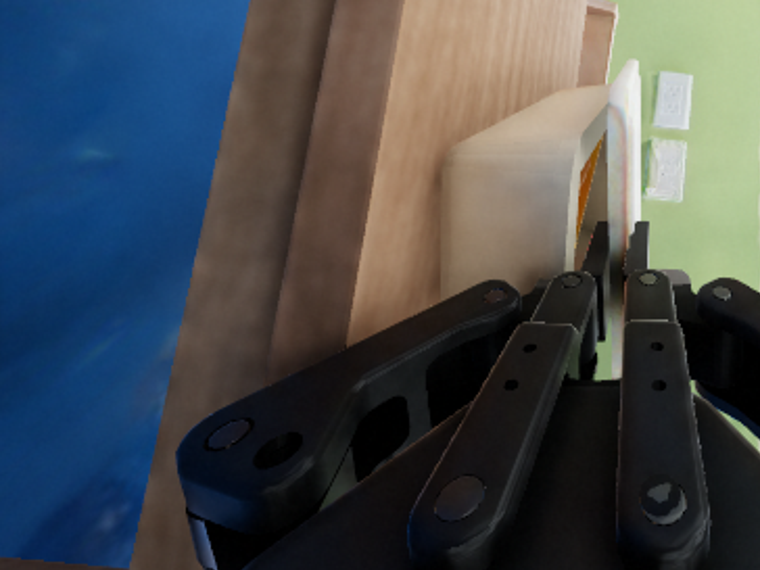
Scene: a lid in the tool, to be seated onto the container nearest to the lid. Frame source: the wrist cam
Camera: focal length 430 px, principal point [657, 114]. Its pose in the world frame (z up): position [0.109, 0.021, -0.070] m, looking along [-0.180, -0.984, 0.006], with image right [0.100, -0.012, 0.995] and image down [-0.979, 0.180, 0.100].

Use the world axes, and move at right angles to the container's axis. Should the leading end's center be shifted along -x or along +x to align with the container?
-x
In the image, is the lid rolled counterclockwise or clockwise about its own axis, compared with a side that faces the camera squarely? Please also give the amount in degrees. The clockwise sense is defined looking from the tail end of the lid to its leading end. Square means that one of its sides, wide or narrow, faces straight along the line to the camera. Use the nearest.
Counterclockwise, 20°
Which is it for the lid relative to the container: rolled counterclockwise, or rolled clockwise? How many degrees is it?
Counterclockwise, 1°
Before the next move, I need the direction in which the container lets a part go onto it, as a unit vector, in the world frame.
[0.00, 0.00, -1.00]
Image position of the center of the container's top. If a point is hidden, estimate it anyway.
[601, 213]
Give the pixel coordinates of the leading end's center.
[624, 185]
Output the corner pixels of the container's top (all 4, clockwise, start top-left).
[626, 79], [612, 239], [549, 491], [572, 142]
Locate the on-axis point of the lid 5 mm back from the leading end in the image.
[633, 185]
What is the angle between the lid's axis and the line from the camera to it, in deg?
87°
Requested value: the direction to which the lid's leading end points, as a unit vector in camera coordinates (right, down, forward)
[-1.00, 0.00, -0.03]
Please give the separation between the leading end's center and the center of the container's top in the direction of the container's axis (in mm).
9 mm
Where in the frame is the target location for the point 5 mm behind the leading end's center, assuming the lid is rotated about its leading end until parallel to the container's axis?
[633, 186]
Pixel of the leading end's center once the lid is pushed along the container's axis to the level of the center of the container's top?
[606, 183]
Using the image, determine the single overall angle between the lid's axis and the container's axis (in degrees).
6°
